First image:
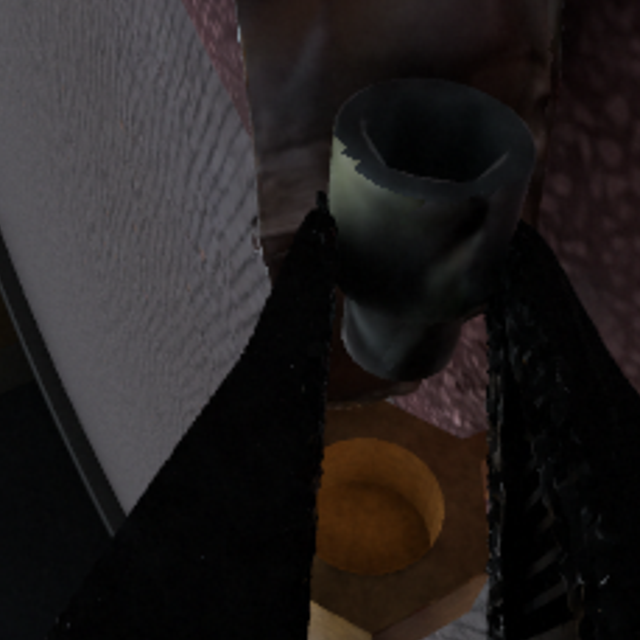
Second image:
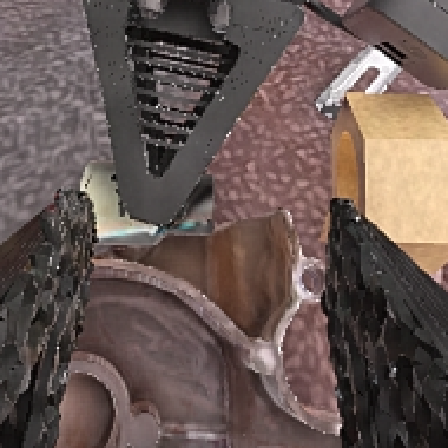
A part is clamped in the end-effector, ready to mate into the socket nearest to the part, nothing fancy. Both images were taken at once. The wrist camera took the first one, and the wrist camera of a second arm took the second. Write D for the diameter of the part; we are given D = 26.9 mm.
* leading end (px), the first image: (399, 336)
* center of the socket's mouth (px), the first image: (367, 503)
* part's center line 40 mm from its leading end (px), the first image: (433, 147)
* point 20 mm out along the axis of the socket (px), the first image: (375, 455)
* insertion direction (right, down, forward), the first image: [-0.15, 0.69, 0.71]
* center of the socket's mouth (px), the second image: (346, 179)
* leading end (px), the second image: (214, 204)
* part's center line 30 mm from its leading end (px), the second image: (124, 202)
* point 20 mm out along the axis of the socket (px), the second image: (285, 177)
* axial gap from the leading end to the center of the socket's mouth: 43.5 mm
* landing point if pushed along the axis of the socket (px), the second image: (345, 208)
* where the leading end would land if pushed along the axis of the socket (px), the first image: (377, 463)

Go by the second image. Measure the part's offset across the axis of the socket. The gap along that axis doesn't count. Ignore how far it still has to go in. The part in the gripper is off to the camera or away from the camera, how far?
Away from the camera, 3.4 mm.

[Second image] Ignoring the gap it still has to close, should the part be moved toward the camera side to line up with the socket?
Yes
